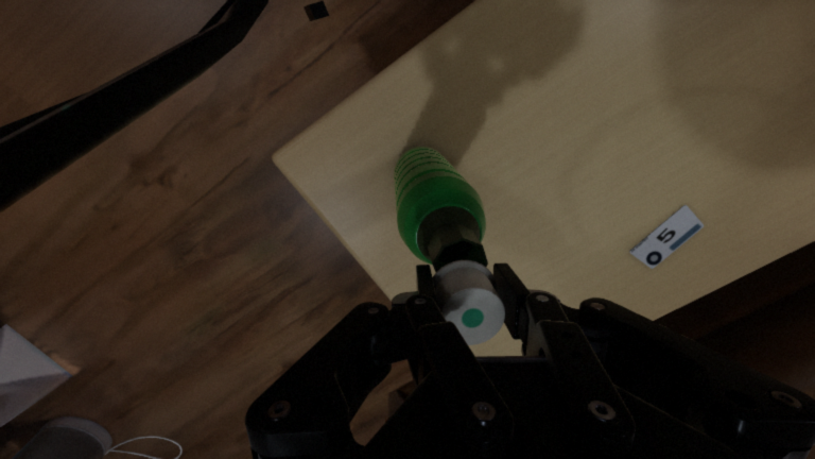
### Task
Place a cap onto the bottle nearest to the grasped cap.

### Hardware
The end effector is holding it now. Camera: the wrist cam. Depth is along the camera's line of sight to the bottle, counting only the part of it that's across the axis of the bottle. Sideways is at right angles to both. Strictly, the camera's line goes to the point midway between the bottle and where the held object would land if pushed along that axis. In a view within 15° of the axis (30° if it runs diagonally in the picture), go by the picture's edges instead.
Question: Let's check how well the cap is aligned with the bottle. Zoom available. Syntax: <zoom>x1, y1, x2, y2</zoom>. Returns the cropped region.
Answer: <zoom>400, 200, 550, 350</zoom>
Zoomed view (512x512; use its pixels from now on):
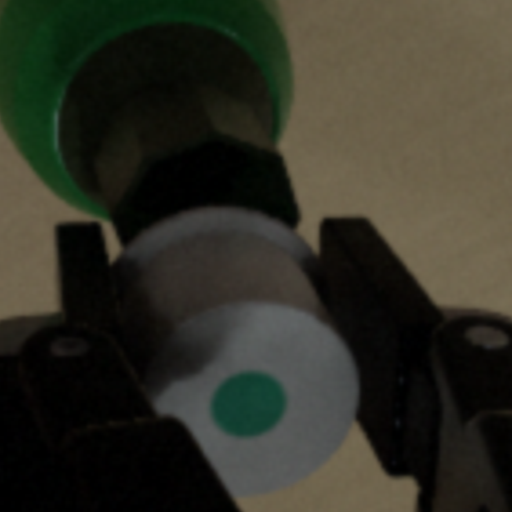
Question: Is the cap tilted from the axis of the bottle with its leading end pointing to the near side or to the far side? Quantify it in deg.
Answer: Far side, 4°
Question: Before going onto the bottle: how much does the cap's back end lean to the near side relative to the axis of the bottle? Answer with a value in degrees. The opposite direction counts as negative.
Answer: +4
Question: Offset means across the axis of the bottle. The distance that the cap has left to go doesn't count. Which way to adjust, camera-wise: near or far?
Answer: Near.
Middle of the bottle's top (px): (206, 218)
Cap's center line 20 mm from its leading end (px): (243, 389)
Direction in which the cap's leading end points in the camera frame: [-0.05, -0.32, 0.95]
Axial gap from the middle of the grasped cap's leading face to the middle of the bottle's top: 5.6 mm
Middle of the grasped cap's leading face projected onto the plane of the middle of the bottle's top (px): (203, 292)
